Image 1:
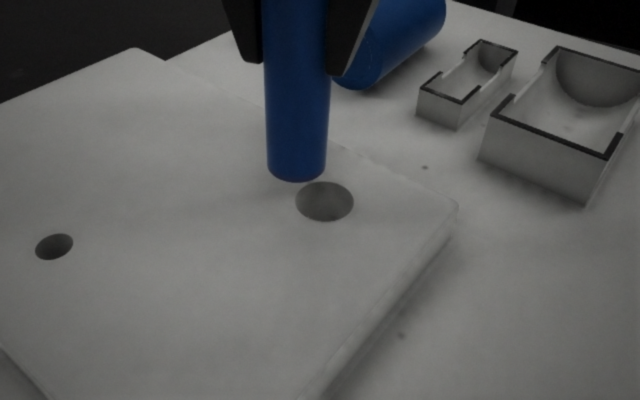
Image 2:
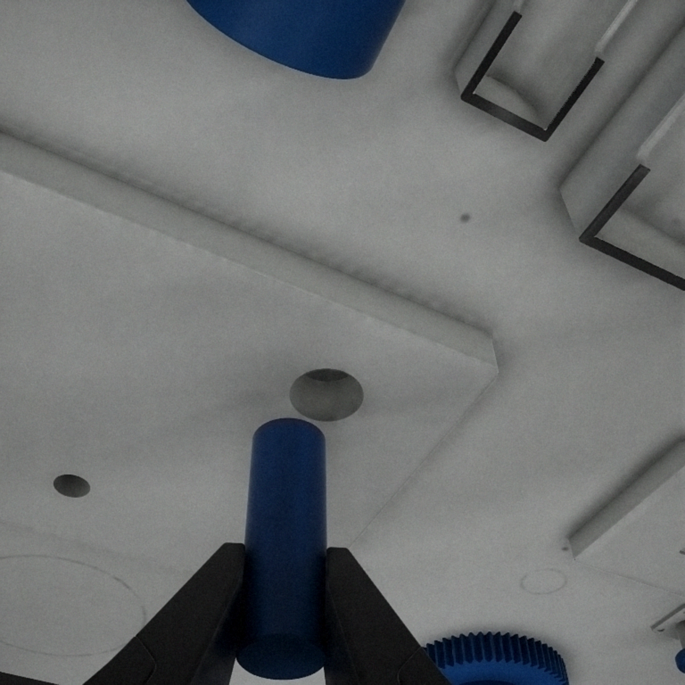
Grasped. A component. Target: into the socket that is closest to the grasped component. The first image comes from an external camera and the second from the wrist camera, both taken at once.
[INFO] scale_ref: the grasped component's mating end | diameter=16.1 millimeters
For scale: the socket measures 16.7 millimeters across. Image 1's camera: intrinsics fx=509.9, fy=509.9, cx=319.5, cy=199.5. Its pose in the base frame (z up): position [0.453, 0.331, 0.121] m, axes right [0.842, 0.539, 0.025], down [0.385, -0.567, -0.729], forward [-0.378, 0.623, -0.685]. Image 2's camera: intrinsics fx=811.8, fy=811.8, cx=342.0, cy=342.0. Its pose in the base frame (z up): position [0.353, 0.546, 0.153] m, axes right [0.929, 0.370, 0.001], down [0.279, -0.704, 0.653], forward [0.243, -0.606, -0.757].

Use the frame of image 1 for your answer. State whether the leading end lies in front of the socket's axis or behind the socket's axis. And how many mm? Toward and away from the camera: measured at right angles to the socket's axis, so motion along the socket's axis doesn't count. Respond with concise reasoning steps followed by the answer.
Image 1: leading end at [296, 164], socket at [324, 200]
Image 2: leading end at [289, 441], socket at [326, 396]
Let g be the gap along the axis, d the offset away from image 1's camera, and s the offset to the right in image 1
s ≈ -8.0 mm
In image 1 it looks 9.5 mm out along the axis: 0.73 g + 0.68 d + 0.03 s = 9.5
In image 2 it looks 9.9 mm out along the axis: 0.7 g - 0.7 d - 0.15 s = 9.9
Solving: g = 12.9 mm, d = 0.5 mm
=> 0.5 mm behind
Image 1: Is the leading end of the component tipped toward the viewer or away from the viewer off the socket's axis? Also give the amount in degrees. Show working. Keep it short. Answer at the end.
Leading end at [296, 164]
30 mm back along its center line: [296, 65]
If it were straight, that would be at [295, 64]
The difference has a component of 1.2 px toward the viewer
At about 2.13 px/mm, that's 1.2 / 2.13 = 0.6 mm
Its rear end leans asin(0.6 / 30) = 1° that way, so its leading end points away from the viewer
=> 1° away
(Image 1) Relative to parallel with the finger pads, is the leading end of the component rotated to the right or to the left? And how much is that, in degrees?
1° left
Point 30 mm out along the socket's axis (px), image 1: [328, 112]
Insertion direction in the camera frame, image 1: [-0.03, 0.73, 0.68]
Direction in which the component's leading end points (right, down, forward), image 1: [-0.03, 0.72, 0.70]
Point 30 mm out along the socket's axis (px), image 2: [324, 501]
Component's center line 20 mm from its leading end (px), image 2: [285, 516]
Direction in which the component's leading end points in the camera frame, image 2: [-0.01, -0.67, 0.75]
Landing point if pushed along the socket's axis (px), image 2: [291, 399]
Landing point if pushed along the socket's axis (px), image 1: [296, 198]
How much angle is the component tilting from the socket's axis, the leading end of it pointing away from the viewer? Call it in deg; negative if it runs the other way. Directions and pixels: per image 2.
-1
